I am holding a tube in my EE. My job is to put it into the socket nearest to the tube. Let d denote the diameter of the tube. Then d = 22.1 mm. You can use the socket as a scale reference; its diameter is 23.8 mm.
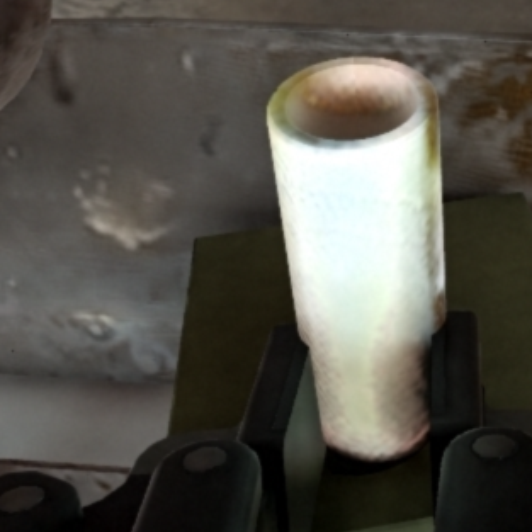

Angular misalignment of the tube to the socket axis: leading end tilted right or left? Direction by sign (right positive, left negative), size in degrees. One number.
-1
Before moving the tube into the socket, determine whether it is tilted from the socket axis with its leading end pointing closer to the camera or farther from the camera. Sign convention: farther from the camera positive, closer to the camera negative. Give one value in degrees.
11
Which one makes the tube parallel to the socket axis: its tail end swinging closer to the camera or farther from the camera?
Farther
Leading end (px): (380, 405)
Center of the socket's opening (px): (364, 421)
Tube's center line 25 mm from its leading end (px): (370, 293)
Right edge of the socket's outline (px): (437, 409)
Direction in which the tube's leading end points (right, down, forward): [0.01, 0.83, 0.55]
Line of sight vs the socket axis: 50 degrees
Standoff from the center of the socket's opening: 3.0 mm
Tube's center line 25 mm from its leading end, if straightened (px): (364, 272)
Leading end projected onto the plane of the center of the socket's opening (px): (382, 419)
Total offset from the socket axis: 2.9 mm
